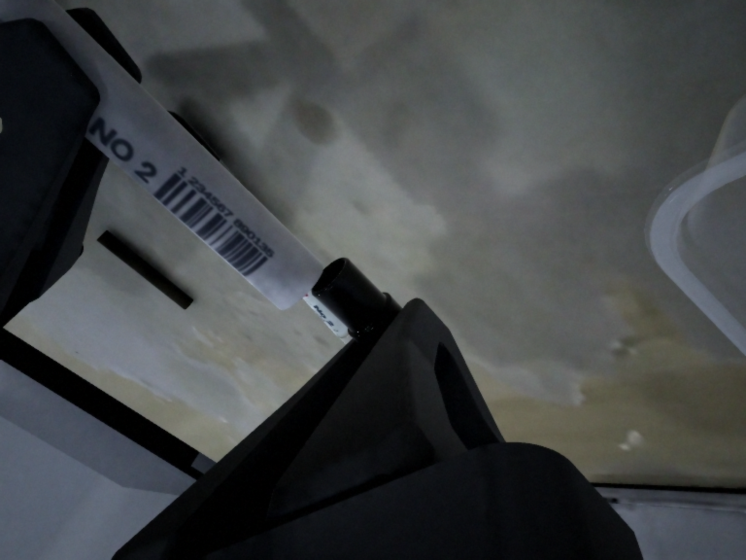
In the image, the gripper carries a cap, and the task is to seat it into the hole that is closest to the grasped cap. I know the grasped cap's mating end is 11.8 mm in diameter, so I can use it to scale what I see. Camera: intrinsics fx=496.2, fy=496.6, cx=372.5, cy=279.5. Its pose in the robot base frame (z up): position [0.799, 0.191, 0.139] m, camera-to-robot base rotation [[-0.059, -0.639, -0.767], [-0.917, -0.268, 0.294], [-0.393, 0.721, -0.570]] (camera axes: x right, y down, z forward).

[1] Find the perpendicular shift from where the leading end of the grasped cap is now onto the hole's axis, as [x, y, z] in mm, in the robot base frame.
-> [-2.1, 2.4, 5.3]

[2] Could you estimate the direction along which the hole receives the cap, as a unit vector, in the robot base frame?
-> [0.75, 0.66, 0.00]

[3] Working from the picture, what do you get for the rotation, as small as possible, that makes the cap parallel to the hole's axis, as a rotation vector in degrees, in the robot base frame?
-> [0, 0, 0]

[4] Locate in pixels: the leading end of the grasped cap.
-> x=328, y=274

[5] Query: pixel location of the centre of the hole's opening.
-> x=301, y=286

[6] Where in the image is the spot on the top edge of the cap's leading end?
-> x=346, y=256

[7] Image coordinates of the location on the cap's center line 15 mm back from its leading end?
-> x=370, y=315

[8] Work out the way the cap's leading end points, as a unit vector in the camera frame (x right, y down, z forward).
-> [-0.65, -0.66, -0.39]

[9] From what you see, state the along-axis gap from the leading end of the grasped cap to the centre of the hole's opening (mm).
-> 2.9 mm

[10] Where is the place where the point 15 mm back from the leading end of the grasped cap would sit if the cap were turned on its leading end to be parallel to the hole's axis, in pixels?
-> x=370, y=316

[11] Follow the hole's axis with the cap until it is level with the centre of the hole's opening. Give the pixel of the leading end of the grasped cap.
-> x=319, y=266
